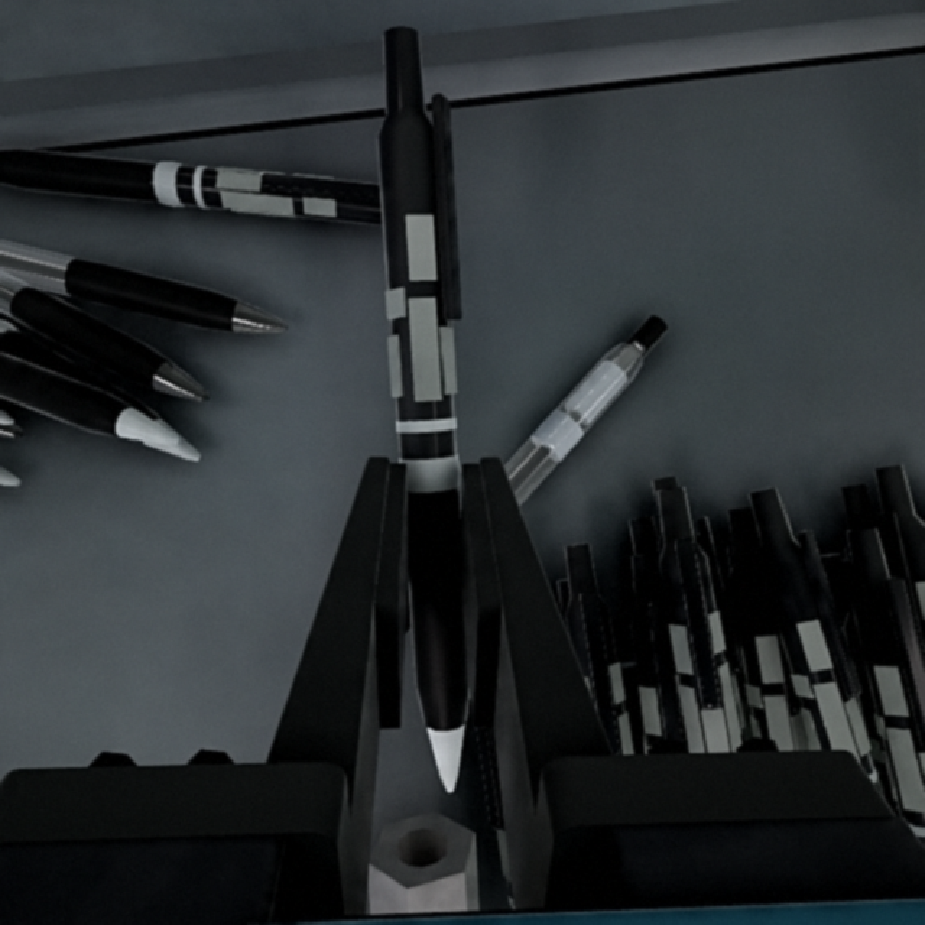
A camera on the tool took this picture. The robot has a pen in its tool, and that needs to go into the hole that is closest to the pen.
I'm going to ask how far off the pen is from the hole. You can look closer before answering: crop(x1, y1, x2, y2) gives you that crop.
crop(340, 565, 700, 925)
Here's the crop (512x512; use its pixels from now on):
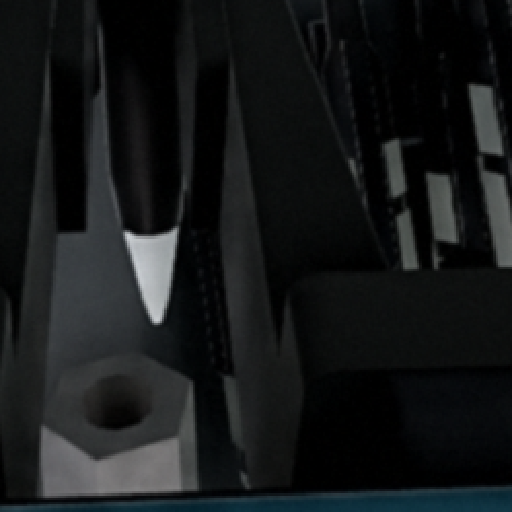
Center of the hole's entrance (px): (117, 401)
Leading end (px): (157, 320)
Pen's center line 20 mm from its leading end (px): (148, 187)
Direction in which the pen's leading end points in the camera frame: [0.06, 0.99, 0.12]
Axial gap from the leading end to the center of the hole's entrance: 17.2 mm
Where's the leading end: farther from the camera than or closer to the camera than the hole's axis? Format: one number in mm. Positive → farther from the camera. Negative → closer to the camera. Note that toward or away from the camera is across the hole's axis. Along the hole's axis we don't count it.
-7.2
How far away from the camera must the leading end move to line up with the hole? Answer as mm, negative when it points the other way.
7.2
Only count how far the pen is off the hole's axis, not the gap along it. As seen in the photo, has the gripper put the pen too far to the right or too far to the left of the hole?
It has put it too far to the right.
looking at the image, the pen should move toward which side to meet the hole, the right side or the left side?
the left side
